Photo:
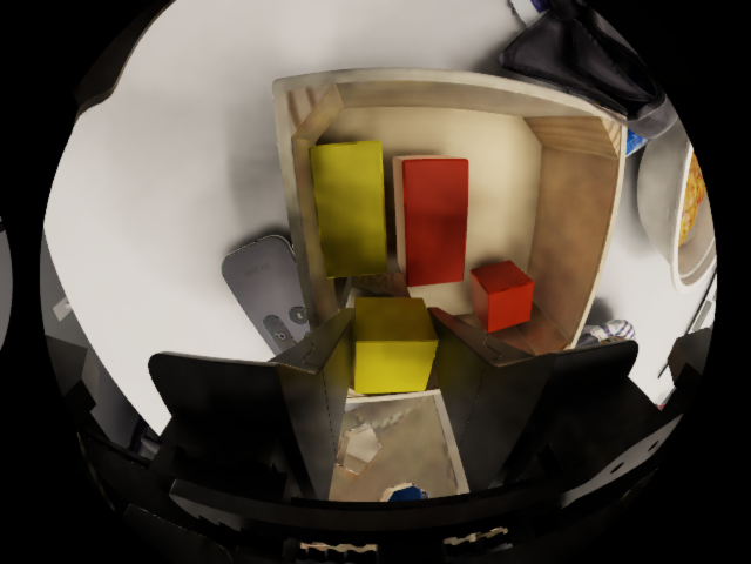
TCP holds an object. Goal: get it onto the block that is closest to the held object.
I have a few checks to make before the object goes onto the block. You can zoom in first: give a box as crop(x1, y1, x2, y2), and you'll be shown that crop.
crop(310, 230, 500, 420)
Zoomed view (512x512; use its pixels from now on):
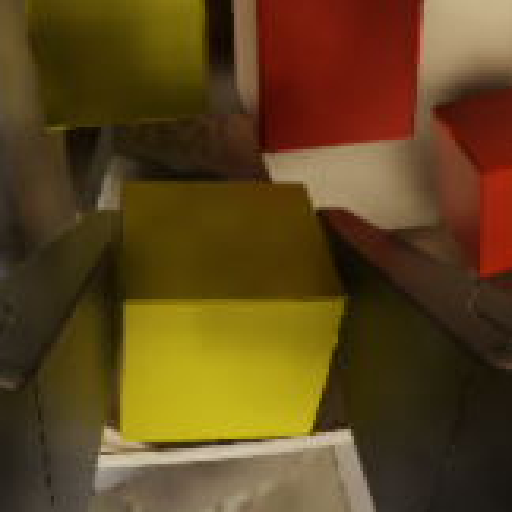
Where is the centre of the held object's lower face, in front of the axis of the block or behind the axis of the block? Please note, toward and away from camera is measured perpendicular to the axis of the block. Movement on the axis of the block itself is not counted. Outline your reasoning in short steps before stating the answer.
Leading end at (206, 254), block at (173, 237)
Gap along the axis ≈ 11.0 mm
Pushed straight on, it lands at (199, 216)
Its miss has a component of 17.4 px toward the viewer
Scale that way ≈ 4.55 px/mm
Offset = 17.4 / 4.55 = 3.8 mm
Answer: In front
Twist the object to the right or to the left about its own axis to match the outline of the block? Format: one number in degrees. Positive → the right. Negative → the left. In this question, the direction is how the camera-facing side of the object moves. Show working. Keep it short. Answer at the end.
Across its leading end, its midline runs from (118, 254) to (291, 253)
Matched to the block, that would run from (120, 238) to (286, 268)
So it's rolled about 13° to the left
Answer: 13
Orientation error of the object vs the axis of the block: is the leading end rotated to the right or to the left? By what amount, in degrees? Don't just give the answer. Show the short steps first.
Leading end at (206, 254)
20 mm back along its center line: (221, 341)
If it were straight, that would be at (220, 338)
The difference has a component of 0.8 px to the right
At about 6.95 px/mm, that's 0.8 / 6.95 = 0.1 mm
Its tail end leans asin(0.1 / 20) = 0° that way
Answer: 0 degrees
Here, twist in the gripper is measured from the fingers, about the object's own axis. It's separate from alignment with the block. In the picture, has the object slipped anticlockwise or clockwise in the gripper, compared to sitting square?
clockwise
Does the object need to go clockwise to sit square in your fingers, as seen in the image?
No
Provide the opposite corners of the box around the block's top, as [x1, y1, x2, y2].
[75, 151, 277, 310]
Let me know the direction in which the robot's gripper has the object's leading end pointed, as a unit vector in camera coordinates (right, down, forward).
[-0.08, -0.50, 0.86]
